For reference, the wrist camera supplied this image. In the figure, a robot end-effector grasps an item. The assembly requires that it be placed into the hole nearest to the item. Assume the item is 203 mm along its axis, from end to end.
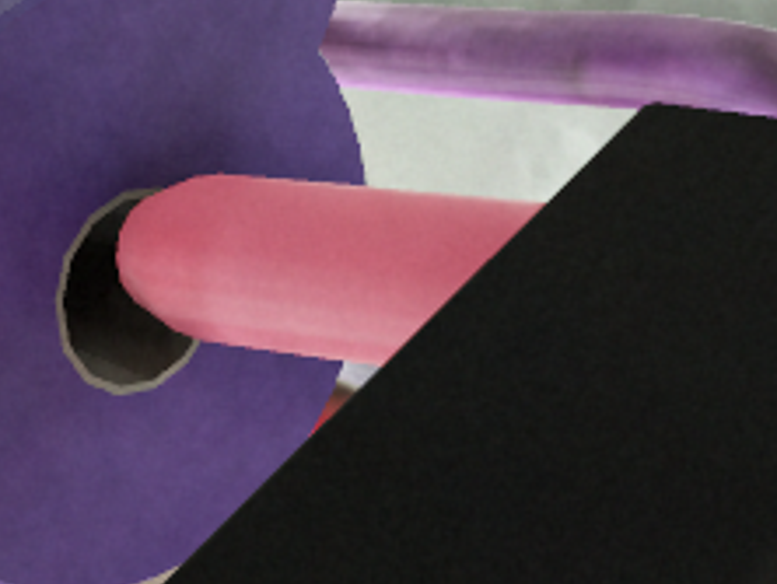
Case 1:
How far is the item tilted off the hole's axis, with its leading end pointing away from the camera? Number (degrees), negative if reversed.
-3

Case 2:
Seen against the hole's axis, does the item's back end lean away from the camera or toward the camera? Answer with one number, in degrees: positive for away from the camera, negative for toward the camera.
3

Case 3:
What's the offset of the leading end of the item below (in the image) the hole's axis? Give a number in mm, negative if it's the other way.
-2.7

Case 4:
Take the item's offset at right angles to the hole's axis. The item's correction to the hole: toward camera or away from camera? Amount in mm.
Away from camera, 1.1 mm.

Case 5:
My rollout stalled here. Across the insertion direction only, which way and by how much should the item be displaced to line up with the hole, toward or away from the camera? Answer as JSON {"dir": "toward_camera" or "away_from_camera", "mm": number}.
{"dir": "away_from_camera", "mm": 1.1}

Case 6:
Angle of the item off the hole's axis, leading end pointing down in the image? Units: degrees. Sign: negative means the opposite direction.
8

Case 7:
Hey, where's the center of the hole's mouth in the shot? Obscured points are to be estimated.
(140, 291)

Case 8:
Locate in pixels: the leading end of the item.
(156, 250)

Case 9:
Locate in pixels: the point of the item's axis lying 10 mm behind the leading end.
(278, 266)

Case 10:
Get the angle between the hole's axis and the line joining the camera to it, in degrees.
42

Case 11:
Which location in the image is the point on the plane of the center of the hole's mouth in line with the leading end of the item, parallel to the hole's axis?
(142, 246)
